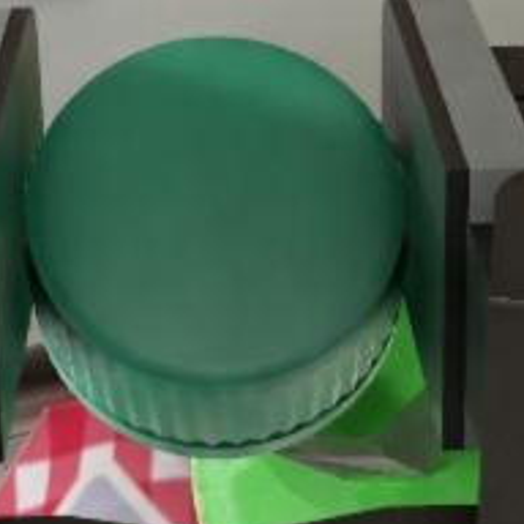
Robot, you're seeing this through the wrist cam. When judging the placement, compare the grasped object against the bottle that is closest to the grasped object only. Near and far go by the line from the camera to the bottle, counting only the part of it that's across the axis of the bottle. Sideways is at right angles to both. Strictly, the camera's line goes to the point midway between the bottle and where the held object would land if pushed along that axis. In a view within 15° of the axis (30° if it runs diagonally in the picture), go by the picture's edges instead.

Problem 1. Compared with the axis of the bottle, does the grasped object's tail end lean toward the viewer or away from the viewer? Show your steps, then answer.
Leading end at (217, 276)
10 mm back along its center line: (215, 230)
If it were straight, that would be at (165, 248)
The difference has a component of 29.7 px toward the viewer
At about 10.74 px/mm, that's 29.7 / 10.74 = 2.8 mm
Its tail end leans asin(2.8 / 10) = 16° that way, so its leading end points away from the viewer
So: toward
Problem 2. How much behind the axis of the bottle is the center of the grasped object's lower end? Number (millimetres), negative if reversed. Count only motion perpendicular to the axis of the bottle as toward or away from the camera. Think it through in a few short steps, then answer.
Leading end at (217, 276), bottle at (332, 315)
Gap along the axis ≈ 12.2 mm
Pushed straight on, it lands at (273, 307)
Its miss has a component of 55.7 px away from the viewer
Scale that way ≈ 10.08 px/mm
Offset = 55.7 / 10.08 = 5.5 mm
So: +5.5
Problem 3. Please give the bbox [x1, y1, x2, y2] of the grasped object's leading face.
[35, 113, 401, 459]
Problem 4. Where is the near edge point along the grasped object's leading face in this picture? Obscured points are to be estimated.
(369, 383)
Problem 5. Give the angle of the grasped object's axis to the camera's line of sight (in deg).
22
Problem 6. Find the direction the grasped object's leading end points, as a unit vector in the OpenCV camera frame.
[0.03, 0.53, 0.85]
